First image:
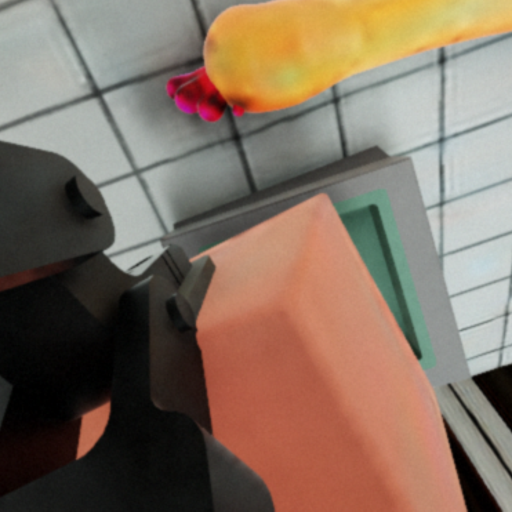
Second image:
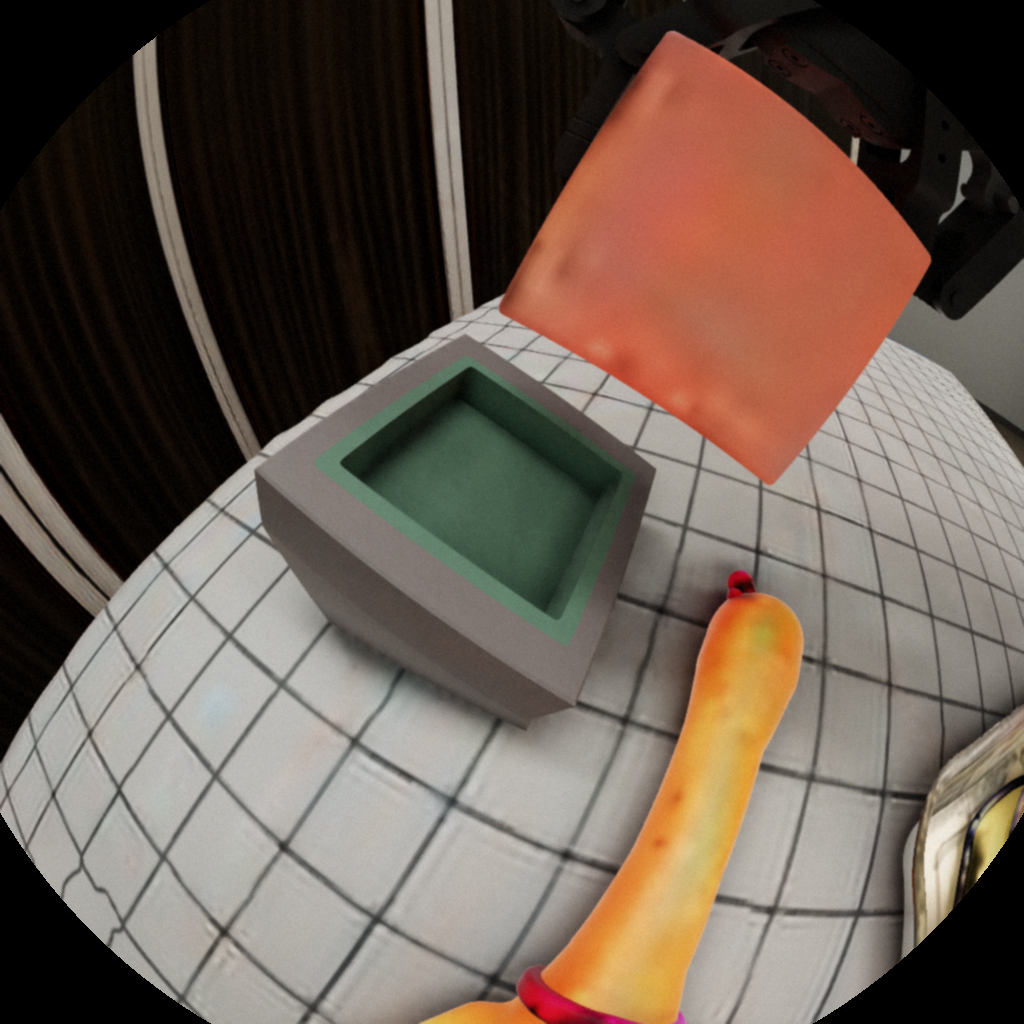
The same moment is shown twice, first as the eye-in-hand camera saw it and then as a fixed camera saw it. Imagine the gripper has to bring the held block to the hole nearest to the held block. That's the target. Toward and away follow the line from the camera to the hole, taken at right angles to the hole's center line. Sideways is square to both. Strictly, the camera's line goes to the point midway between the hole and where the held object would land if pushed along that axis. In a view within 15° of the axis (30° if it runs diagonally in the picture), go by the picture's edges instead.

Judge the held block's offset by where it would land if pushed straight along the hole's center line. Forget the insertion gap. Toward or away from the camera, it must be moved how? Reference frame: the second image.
Toward the camera
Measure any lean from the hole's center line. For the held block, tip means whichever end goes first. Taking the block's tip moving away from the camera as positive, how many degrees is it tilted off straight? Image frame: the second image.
-13.5°
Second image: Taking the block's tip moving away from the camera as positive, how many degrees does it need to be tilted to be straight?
13.5°
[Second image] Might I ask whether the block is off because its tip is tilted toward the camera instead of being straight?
Yes
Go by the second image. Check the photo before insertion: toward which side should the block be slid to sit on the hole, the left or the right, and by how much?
The left, 12.6 mm
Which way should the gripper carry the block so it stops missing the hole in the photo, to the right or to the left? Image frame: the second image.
It should carry it to the left.
